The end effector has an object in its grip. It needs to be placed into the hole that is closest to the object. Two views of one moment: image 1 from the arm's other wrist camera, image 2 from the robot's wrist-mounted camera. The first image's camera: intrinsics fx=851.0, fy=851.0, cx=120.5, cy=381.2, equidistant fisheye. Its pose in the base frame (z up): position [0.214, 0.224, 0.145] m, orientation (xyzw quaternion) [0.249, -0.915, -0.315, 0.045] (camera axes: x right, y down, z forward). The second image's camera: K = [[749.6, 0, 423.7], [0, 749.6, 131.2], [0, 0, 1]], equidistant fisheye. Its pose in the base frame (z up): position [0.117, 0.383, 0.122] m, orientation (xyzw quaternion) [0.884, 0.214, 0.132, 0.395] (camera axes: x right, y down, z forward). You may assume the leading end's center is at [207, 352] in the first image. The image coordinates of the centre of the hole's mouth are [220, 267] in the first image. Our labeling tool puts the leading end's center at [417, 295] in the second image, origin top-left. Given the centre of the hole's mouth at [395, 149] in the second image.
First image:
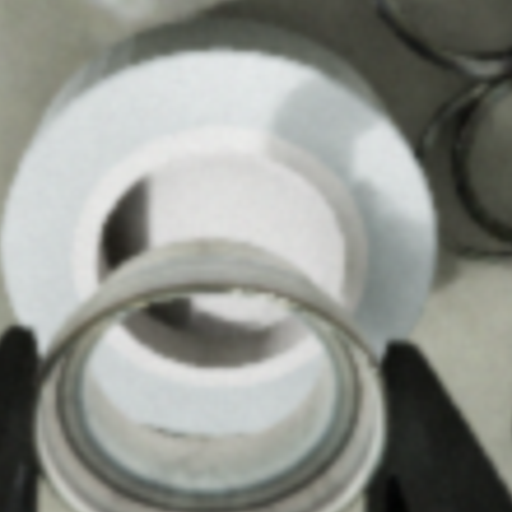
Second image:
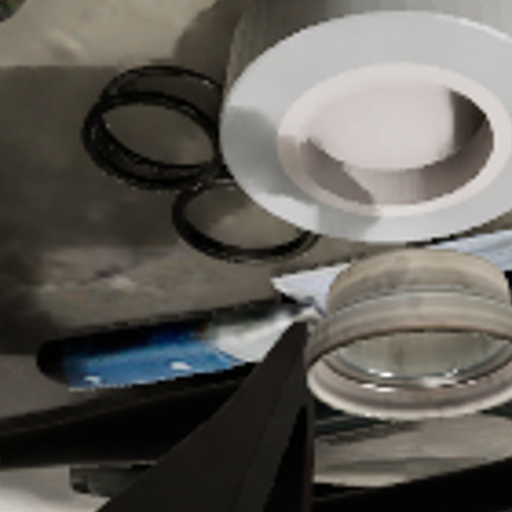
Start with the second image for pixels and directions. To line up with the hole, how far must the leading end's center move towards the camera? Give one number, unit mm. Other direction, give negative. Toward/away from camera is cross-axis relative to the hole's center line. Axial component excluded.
5.0

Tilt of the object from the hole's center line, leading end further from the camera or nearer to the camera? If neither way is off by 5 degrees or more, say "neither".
neither

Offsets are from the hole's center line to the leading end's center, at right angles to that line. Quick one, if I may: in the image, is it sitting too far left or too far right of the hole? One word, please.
right

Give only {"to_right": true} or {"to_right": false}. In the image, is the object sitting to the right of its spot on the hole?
{"to_right": true}

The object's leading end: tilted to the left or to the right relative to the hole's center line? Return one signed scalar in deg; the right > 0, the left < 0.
0.6

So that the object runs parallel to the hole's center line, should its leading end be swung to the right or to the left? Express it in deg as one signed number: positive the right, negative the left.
-0.6
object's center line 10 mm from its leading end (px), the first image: [208, 400]
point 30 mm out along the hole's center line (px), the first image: [225, 377]
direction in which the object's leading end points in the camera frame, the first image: [0.06, -0.61, 0.79]
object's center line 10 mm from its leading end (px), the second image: [420, 343]
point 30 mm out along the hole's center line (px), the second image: [402, 275]
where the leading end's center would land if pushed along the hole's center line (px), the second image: [409, 163]
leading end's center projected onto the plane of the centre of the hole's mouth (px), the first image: [205, 240]
